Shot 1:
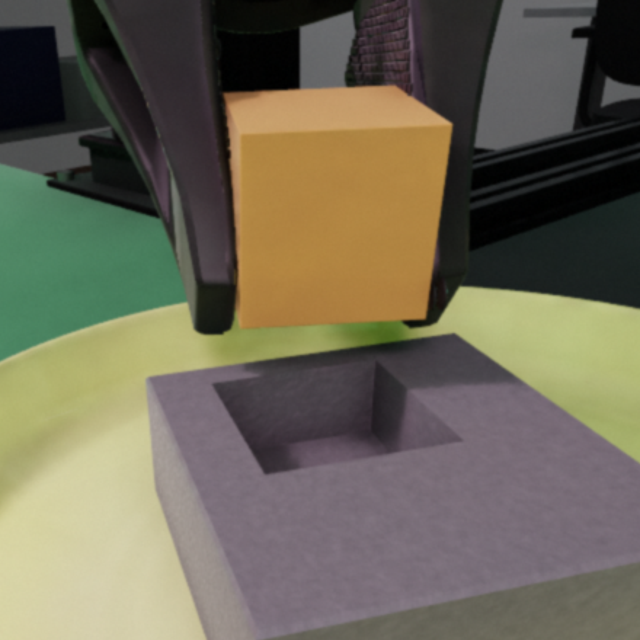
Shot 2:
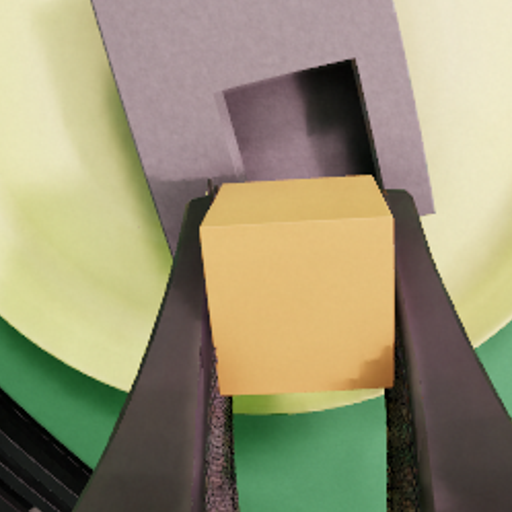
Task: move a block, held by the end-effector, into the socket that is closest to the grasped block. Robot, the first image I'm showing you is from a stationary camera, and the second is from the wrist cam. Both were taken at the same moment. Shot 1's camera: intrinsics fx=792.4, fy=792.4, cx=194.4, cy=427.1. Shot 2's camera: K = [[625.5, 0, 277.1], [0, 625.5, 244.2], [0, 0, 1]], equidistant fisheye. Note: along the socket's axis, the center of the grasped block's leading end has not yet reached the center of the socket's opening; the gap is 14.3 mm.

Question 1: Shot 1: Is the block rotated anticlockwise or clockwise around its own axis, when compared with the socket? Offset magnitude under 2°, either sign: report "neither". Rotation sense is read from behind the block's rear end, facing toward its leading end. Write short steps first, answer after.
Across its leading end, its midline runs from (231, 291) to (400, 283)
Matched to the socket, that would run from (234, 297) to (395, 277)
So it's rolled about 10° clockwise
So: clockwise

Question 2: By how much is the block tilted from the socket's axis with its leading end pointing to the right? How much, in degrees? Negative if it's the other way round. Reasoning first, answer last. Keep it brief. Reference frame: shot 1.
Leading end at (316, 287)
20 mm back along its center line: (322, 170)
If it were straight, that would be at (318, 168)
The difference has a component of 3.7 px to the right
At about 6.3 px/mm, that's 3.7 / 6.3 = 0.6 mm
Its rear end leans asin(0.6 / 20) = 2° that way, so its leading end points to the left
So: -2

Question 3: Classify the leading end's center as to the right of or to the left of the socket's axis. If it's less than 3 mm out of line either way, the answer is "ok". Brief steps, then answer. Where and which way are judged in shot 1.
Leading end at (316, 287), socket at (327, 409)
Gap along the axis ≈ 14.3 mm
Pushed straight in, it lands at (314, 362)
Its miss has a component of 14.1 px to the left
Scale that way ≈ 5.88 px/mm
Offset = 14.1 / 5.88 = 2.4 mm
So: ok

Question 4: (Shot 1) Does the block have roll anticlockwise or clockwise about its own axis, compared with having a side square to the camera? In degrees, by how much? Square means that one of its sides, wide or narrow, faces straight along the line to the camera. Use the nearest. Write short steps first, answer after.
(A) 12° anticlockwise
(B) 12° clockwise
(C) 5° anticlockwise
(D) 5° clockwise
Across its leading end, its midline runs from (231, 291) to (400, 283)
Square to the camera, that would run from (231, 284) to (403, 289)
So it's rolled about 12° anticlockwise
So: A

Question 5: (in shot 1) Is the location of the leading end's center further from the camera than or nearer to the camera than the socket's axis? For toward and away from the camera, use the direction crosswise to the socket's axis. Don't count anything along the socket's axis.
further

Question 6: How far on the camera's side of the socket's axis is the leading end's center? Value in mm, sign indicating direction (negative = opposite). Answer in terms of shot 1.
-18.5

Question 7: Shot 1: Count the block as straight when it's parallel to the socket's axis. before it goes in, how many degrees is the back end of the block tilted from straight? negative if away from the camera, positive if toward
+4°
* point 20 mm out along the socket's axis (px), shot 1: (331, 291)
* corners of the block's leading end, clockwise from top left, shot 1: (224, 260), (378, 252), (426, 319), (240, 329)
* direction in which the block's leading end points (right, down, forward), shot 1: [0.03, 0.84, 0.54]
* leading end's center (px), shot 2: (301, 251)
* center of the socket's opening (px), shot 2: (301, 144)
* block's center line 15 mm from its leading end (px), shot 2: (301, 278)
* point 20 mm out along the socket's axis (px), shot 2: (303, 170)
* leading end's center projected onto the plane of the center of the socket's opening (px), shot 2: (300, 226)

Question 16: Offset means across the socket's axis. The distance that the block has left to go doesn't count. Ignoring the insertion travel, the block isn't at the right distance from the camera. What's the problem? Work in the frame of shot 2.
It's too far from the camera.

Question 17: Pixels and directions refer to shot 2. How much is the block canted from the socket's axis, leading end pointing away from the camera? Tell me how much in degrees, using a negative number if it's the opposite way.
4
